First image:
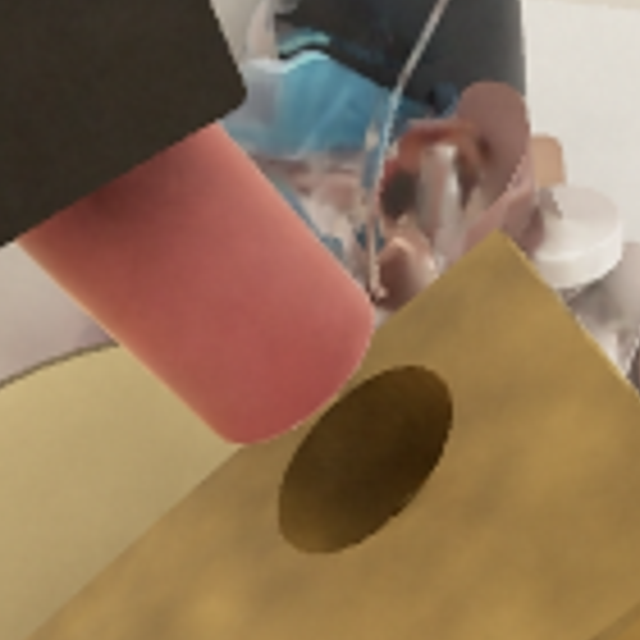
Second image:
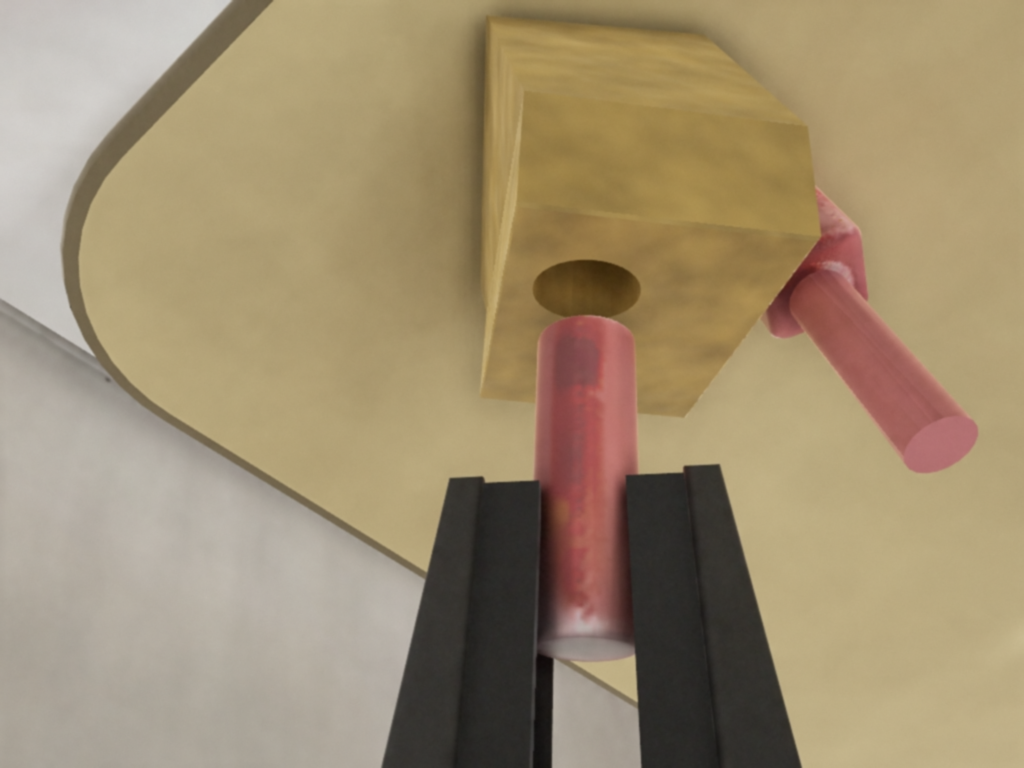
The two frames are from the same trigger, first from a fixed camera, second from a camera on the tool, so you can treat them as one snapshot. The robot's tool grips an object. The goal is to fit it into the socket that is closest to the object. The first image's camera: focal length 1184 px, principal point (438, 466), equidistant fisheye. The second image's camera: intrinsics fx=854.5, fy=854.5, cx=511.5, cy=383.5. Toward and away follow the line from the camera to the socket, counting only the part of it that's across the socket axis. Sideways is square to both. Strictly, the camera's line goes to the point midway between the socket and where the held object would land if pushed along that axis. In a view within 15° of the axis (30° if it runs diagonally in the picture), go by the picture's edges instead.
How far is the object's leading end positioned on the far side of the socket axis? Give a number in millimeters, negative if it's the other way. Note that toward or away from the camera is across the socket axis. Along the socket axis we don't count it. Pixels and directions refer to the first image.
-0.3

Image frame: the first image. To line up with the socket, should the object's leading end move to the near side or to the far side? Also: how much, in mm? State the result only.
0.3 mm to the far side

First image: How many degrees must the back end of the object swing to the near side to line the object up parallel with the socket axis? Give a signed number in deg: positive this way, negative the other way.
-1
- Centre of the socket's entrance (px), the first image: (361, 457)
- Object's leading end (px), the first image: (300, 374)
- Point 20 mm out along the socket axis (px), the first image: (186, 302)
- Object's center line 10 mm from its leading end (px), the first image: (218, 284)
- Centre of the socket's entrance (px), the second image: (586, 291)
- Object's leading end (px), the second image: (586, 337)
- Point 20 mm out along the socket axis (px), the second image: (583, 405)
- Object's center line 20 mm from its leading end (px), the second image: (586, 455)
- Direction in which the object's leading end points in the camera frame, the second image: [0.04, -0.86, 0.51]
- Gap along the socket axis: 9.3 mm
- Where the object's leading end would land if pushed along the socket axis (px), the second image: (587, 285)
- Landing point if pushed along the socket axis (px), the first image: (376, 442)

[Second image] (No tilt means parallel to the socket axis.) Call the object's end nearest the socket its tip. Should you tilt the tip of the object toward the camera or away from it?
toward

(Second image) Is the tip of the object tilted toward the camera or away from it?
away
